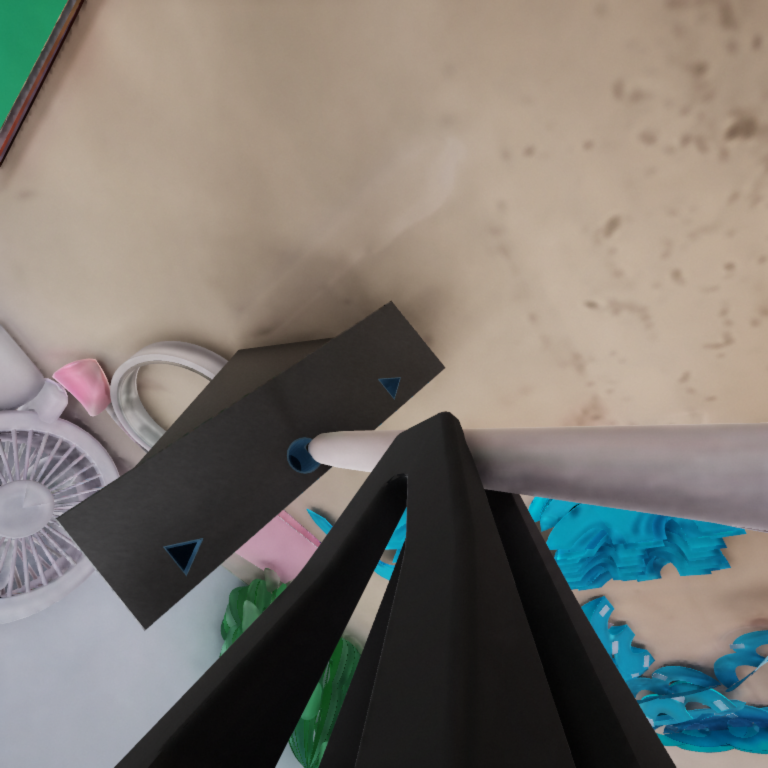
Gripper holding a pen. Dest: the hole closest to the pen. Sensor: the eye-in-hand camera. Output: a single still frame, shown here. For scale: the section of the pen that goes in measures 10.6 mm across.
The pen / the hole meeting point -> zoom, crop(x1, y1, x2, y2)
crop(240, 370, 360, 490)
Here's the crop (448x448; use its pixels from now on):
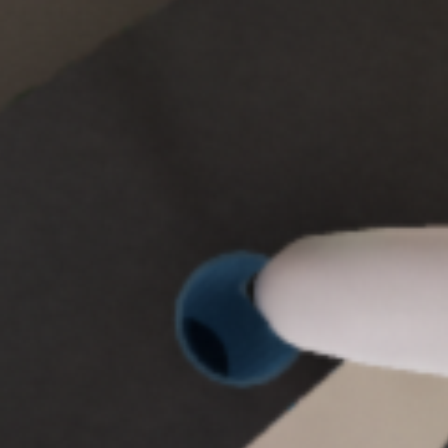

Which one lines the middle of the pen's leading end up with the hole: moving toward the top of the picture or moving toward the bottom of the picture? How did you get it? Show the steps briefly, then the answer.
Leading end at (245, 287), hole at (243, 318)
Gap along the axis ≈ 1.8 mm
Pushed straight in, it lands at (240, 291)
Its miss has a component of 25.8 px toward the top of the picture
Scale that way ≈ 10.4 px/mm
Offset = 25.8 / 10.4 = 2.5 mm
Final answer: Down

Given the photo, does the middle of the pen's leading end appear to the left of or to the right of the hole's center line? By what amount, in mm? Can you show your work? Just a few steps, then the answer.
Leading end at (245, 287), hole at (243, 318)
Gap along the axis ≈ 1.8 mm
Pushed straight in, it lands at (240, 291)
Its miss has a component of 4.8 px to the left
Scale that way ≈ 10.36 px/mm
Offset = 4.8 / 10.36 = 0.5 mm
Final answer: Left, 0.5 mm

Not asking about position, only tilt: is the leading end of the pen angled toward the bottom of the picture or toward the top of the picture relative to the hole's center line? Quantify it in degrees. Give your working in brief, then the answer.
Leading end at (245, 287)
30 mm back along its center line: (384, 295)
If it were straight, that would be at (346, 204)
The difference has a component of 82.9 px toward the bottom of the picture
At about 12.41 px/mm, that's 82.9 / 12.41 = 6.7 mm
Its back end leans asin(6.7 / 30) = 13° that way, so its leading end points toward the top of the picture
Final answer: Up, 13 degrees

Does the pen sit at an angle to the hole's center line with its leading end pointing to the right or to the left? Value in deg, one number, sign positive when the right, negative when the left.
-7

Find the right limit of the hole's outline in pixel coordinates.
(303, 323)

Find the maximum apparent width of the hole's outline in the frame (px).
123 px

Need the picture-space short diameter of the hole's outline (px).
121 px

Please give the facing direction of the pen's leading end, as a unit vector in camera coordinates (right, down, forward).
[-0.52, 0.10, 0.85]

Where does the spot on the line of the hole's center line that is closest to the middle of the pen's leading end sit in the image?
(248, 314)
